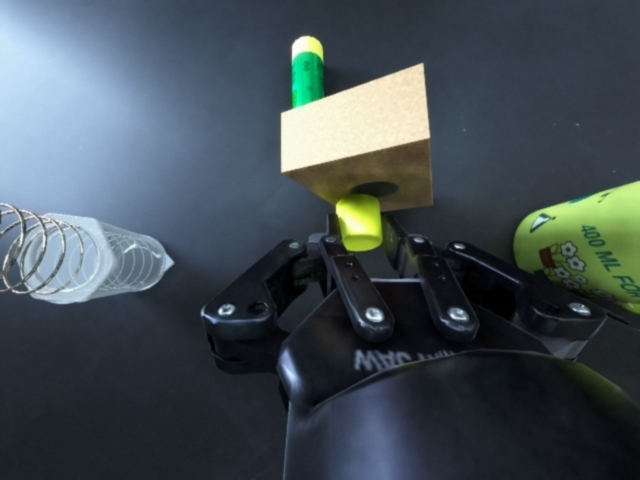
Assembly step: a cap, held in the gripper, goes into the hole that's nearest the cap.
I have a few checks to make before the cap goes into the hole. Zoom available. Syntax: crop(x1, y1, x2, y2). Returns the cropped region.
crop(290, 140, 420, 270)
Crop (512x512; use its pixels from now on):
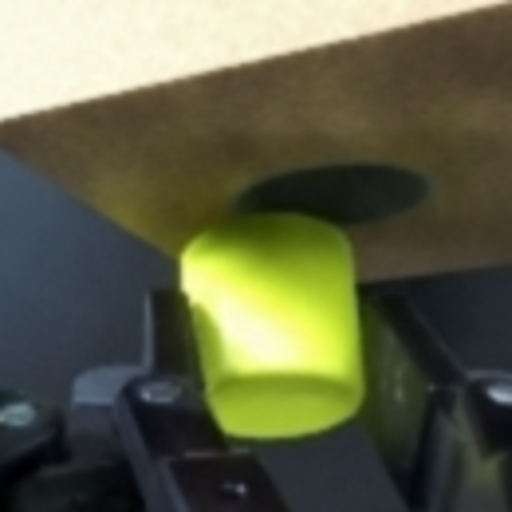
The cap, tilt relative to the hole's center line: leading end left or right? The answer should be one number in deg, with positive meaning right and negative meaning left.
-1
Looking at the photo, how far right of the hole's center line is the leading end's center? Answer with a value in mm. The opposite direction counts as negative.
-11.6
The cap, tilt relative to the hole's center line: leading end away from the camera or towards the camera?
Away
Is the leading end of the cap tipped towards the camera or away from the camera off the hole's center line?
Away
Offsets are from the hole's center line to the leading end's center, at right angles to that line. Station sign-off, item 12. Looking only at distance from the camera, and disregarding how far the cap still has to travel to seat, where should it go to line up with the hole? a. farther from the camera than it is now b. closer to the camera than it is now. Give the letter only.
b
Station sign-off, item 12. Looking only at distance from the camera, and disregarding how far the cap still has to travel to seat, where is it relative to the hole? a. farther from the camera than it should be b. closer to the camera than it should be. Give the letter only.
a
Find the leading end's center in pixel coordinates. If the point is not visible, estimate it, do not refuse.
[265, 260]
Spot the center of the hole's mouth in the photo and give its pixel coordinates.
[330, 199]
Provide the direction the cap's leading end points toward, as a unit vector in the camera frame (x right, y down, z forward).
[0.01, -0.91, 0.41]
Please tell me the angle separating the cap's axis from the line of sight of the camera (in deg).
58
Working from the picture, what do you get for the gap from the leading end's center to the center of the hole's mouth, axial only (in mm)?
5.8
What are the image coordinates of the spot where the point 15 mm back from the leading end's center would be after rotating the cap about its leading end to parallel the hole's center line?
[269, 341]
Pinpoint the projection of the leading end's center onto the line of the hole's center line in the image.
[332, 233]
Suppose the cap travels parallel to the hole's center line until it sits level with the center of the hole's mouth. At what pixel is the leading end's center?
[264, 229]
